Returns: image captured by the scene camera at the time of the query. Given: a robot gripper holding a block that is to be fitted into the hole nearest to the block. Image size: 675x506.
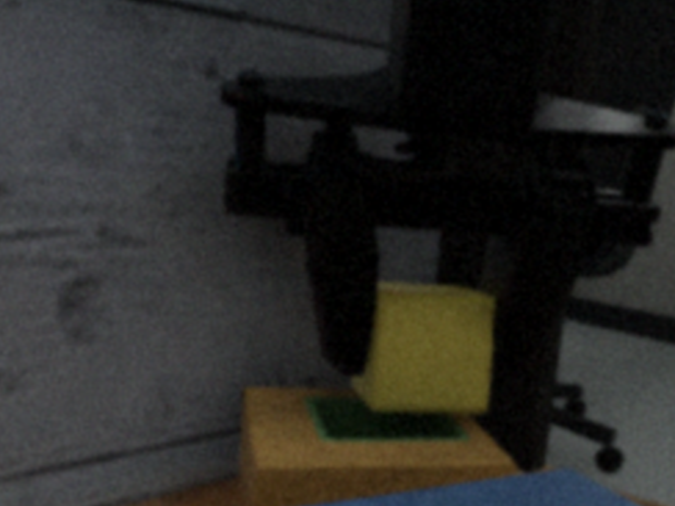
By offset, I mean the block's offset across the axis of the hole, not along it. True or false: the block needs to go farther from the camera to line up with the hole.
False
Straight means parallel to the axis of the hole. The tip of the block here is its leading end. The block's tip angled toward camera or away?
toward
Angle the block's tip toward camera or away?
away
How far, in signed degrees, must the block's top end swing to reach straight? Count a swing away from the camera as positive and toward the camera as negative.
-5°
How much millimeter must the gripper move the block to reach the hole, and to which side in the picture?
8.2 mm to the left
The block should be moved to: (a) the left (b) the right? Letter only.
a
